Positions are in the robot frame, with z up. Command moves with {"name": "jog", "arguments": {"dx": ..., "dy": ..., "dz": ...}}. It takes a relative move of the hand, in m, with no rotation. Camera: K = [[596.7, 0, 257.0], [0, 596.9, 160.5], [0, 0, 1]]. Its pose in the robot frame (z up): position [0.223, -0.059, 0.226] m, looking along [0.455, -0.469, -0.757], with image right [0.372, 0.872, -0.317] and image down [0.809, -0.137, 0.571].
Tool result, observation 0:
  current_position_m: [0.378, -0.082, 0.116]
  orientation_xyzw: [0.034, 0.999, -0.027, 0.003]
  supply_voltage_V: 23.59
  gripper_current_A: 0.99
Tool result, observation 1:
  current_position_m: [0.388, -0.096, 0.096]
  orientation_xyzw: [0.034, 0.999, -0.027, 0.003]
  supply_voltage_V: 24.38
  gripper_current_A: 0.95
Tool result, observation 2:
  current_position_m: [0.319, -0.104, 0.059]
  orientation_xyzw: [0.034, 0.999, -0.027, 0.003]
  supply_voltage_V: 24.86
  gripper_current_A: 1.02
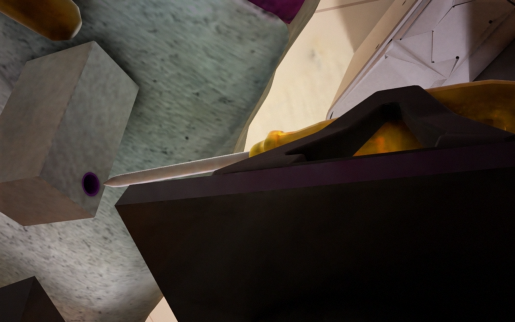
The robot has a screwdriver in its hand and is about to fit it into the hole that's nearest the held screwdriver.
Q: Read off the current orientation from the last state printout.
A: [0.034, 0.999, -0.027, 0.003]

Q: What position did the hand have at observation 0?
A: [0.378, -0.082, 0.116]

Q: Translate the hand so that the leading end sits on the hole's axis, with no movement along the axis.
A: {"name": "jog", "arguments": {"dx": 0.002, "dy": 0.000, "dz": -0.005}}
